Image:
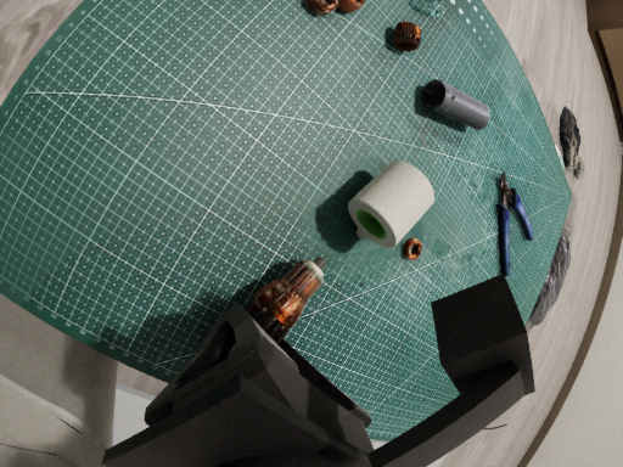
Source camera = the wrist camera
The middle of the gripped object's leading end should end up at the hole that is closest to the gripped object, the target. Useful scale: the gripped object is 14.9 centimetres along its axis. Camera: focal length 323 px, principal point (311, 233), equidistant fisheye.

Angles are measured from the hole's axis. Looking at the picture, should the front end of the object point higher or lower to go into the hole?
lower
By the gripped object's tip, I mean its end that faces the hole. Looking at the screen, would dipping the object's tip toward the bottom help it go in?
Yes
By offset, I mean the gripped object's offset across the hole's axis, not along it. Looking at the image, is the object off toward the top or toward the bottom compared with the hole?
It's off toward the top of the image.
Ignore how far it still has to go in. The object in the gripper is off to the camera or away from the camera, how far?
Away from the camera, 3.6 mm.
